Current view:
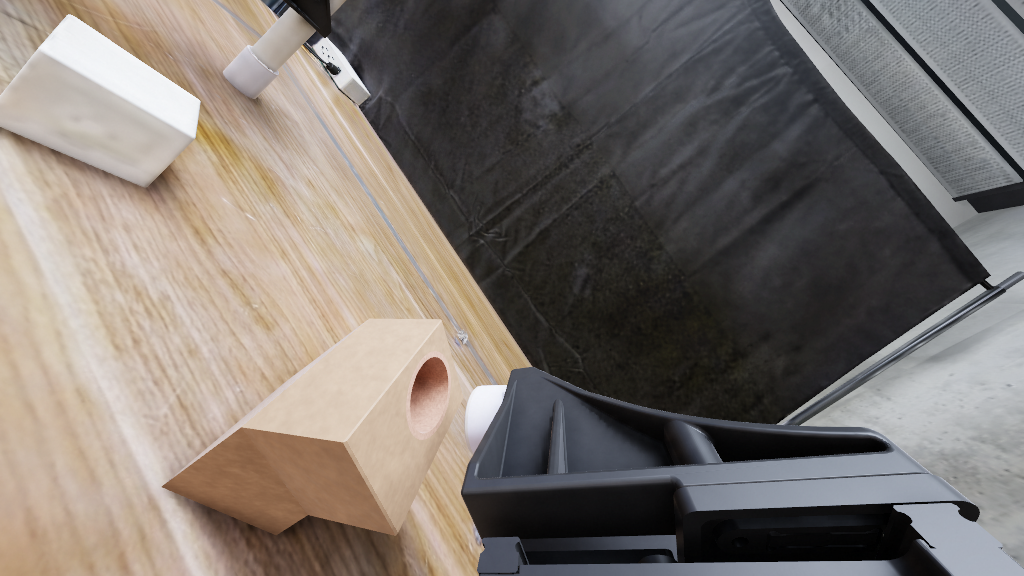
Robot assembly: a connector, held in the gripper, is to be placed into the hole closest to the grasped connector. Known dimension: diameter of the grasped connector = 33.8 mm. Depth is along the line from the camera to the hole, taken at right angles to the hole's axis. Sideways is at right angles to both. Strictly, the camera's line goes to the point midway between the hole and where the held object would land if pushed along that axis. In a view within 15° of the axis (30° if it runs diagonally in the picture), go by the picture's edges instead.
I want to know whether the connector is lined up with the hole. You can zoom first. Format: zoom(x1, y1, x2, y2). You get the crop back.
zoom(330, 330, 560, 560)
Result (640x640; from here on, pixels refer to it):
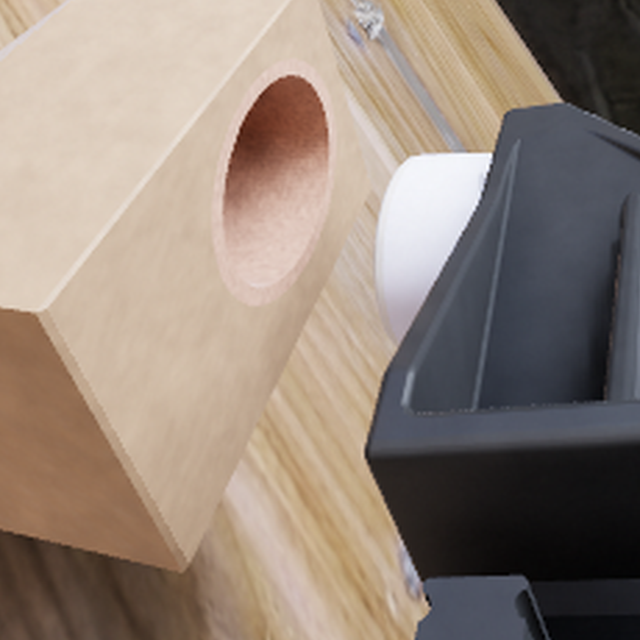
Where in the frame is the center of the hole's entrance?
(282, 177)
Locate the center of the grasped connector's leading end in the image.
(414, 250)
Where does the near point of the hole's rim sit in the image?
(227, 168)
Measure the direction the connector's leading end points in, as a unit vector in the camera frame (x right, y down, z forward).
[-0.94, 0.12, 0.31]
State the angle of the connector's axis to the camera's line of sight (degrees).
65 degrees
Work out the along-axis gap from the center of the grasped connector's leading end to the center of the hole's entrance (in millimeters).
23.5 mm
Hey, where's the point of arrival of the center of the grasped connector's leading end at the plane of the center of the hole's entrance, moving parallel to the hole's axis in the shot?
(300, 238)
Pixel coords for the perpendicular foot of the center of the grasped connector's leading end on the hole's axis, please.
(399, 187)
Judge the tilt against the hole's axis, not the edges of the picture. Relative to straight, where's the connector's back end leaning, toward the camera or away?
It's leaning toward the camera.
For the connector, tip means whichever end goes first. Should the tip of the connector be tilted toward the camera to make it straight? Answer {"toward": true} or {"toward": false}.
{"toward": true}
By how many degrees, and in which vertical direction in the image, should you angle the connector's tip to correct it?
5° up
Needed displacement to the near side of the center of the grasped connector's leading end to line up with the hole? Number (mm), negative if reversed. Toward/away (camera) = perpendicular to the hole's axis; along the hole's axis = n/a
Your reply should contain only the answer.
11.3
